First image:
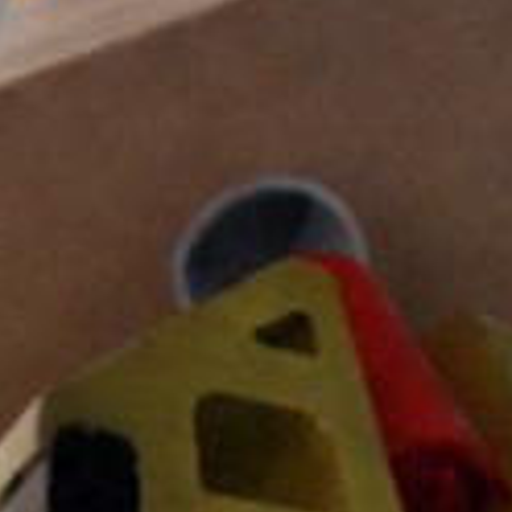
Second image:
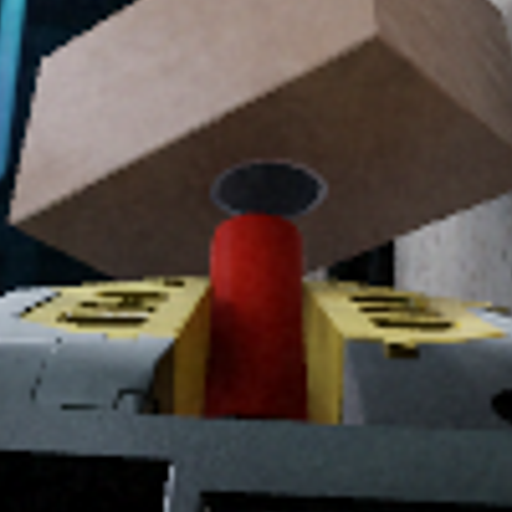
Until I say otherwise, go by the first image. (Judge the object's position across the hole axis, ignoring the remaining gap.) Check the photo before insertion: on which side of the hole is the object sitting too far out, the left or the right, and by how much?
The right, 1.4 mm
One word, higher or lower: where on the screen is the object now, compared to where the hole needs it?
lower
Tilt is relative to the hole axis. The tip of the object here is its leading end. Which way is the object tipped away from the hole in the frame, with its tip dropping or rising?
rising
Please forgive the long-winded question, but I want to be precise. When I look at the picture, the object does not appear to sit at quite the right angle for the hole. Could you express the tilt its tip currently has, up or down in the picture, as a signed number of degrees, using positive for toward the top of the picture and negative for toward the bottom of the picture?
+5°
